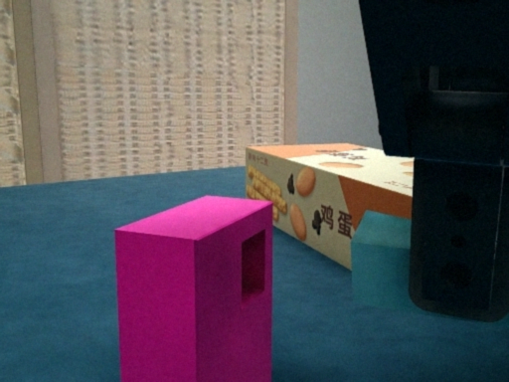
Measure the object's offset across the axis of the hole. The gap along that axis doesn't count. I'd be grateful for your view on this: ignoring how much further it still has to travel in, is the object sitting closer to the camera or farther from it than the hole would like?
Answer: closer
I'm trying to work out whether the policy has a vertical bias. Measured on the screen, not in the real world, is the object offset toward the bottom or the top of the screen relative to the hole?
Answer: Top
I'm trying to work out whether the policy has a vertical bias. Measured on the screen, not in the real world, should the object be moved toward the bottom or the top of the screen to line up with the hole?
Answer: Bottom
